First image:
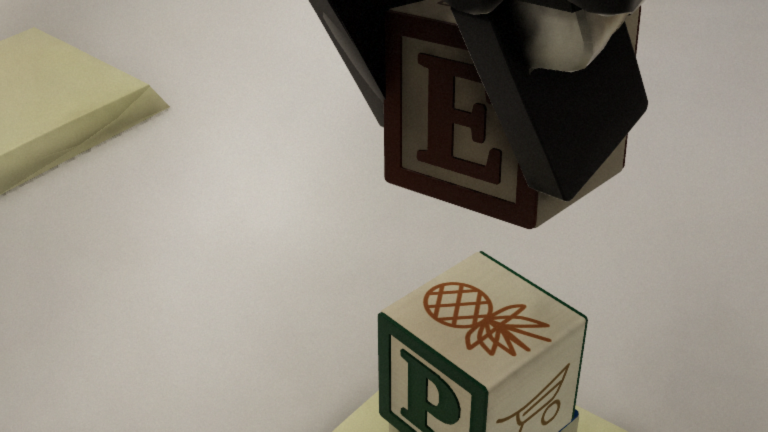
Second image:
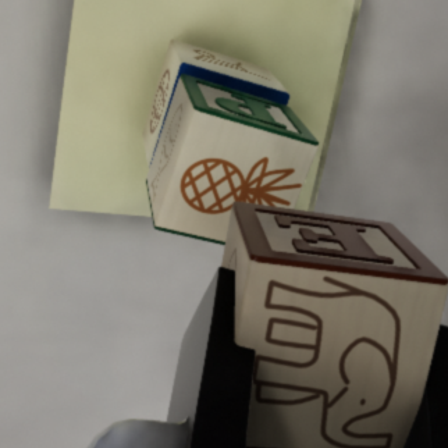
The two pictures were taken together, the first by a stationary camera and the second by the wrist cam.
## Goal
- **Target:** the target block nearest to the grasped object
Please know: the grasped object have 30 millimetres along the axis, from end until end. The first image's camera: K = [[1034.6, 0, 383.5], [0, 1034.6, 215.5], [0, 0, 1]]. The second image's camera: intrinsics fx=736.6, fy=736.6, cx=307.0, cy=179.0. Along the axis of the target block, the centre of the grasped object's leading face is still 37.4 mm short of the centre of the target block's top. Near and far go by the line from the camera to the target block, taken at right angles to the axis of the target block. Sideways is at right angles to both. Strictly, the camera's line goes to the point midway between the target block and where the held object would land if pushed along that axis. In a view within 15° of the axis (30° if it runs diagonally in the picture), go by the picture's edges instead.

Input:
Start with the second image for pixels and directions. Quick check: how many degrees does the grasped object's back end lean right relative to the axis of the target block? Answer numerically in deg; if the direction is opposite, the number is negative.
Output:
-1

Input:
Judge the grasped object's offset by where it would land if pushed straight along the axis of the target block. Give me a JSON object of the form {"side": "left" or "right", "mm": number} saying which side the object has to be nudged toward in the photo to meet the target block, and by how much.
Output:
{"side": "left", "mm": 2.1}

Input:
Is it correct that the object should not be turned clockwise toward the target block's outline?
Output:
No

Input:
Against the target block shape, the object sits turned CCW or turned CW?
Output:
CCW

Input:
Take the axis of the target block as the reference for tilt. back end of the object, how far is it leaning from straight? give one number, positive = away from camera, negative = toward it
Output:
-10°

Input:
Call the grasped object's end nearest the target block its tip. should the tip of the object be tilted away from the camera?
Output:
no

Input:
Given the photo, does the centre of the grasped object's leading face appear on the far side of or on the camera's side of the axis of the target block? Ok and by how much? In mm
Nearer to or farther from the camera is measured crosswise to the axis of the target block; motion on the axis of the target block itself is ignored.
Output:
6.7 mm to the far side

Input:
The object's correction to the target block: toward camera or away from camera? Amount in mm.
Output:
Toward camera, 6.7 mm.

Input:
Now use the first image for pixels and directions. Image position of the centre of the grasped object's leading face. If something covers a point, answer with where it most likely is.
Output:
(505, 176)

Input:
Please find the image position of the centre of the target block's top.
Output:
(482, 314)

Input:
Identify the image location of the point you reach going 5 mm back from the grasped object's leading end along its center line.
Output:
(506, 149)

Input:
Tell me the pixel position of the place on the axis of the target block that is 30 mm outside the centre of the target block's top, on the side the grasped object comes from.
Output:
(490, 189)

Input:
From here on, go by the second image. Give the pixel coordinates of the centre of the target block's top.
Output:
(237, 186)

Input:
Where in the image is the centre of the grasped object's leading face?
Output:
(298, 289)

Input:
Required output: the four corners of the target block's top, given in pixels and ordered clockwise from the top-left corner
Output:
(195, 105), (321, 143), (276, 258), (152, 230)

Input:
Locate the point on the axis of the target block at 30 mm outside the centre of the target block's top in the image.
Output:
(266, 247)

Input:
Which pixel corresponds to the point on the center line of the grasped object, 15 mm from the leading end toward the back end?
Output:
(314, 323)

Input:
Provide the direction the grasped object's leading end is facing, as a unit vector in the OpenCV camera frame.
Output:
[-0.18, -0.23, 0.96]

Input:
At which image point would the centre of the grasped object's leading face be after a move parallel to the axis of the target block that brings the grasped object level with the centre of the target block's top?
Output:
(257, 206)

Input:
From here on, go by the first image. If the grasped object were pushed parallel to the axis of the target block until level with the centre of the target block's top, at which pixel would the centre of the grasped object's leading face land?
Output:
(493, 338)

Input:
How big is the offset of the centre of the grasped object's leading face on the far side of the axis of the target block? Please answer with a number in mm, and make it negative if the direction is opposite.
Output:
-6.6

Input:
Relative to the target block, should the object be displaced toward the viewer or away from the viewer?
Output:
Away from the viewer
